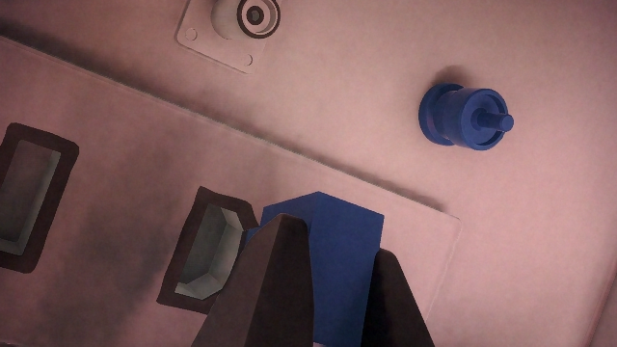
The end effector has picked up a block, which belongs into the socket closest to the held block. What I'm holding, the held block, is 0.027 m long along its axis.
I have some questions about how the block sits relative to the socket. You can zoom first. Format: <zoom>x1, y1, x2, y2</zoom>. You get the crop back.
<zoom>110, 127, 330, 347</zoom>
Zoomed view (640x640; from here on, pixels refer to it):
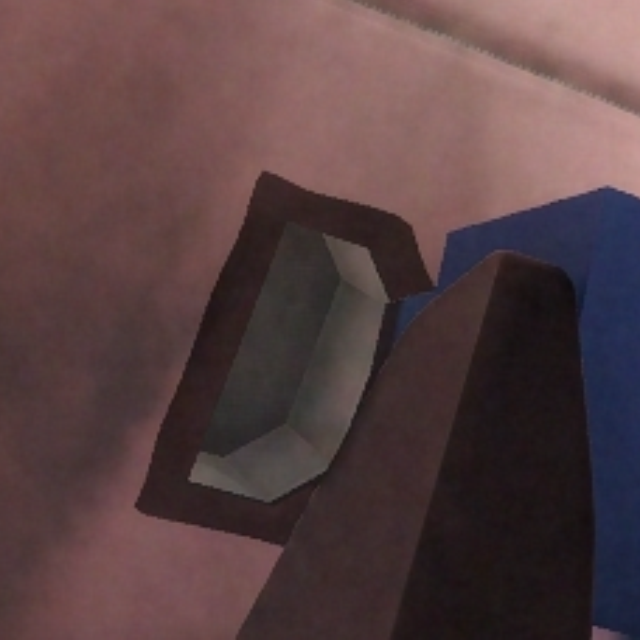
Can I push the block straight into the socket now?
No. Tilt the block's tail end 7 degrees to the left and 19 degrees toward the bottom of the picture, pivoting on its leading end. Then push it straight in.
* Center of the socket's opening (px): [303, 372]
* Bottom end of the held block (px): [414, 455]
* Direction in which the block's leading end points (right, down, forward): [-0.52, 0.19, 0.83]
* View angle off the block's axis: 28 degrees
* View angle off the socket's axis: 24 degrees
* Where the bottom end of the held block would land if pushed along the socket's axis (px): [311, 374]
